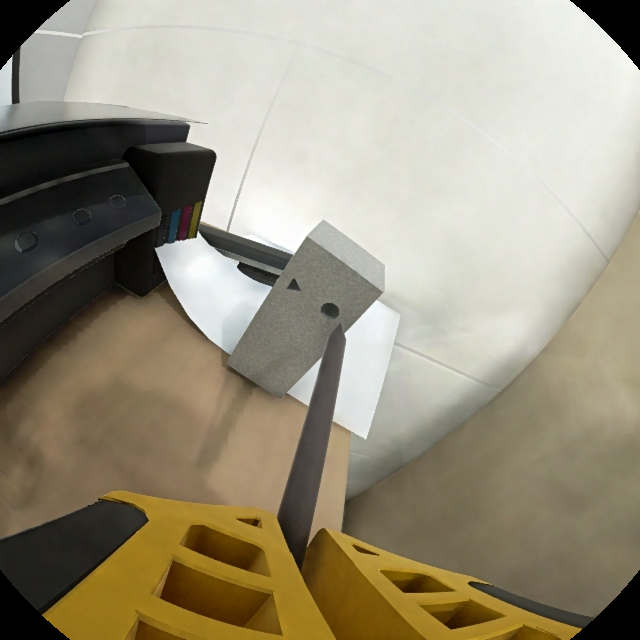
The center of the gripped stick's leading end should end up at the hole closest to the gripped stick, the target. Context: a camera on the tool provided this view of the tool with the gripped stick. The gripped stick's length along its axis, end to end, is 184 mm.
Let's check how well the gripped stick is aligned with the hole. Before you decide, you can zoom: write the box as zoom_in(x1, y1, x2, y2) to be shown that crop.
zoom_in(300, 290, 400, 390)
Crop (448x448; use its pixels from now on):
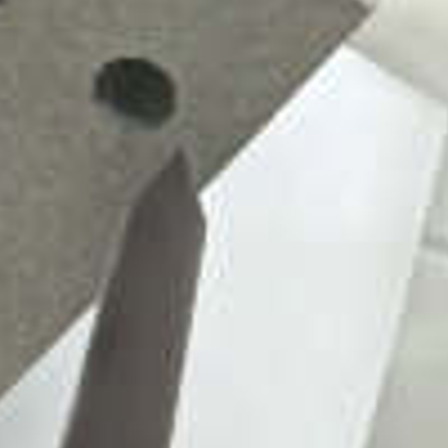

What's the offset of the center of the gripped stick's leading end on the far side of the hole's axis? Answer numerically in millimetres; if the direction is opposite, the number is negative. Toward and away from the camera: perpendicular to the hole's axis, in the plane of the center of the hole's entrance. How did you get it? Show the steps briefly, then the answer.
Leading end at x=181, y=150, hole at x=133, y=94
Gap along the axis ≈ 11.5 mm
Pushed straight in, it lands at x=196, y=96
Its miss has a component of 17.8 px closer to the camera
Scale that way ≈ 7.57 px/mm
Offset = 17.8 / 7.57 = 2.4 mm
So: -2.4

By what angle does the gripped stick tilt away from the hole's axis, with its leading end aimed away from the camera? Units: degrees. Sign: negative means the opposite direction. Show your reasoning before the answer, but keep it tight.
Leading end at x=181, y=150
30 mm back along its center line: x=143, y=325
If it were straight, that would be at x=127, y=336
The difference has a component of 15.1 px closer to the camera
At about 8.74 px/mm, that's 15.1 / 8.74 = 1.7 mm
Its rear end leans asin(1.7 / 30) = 3° that way, so its leading end points farther from the camera
So: 3
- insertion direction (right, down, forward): [0.21, -0.52, 0.83]
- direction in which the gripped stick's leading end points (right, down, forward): [0.17, -0.48, 0.86]
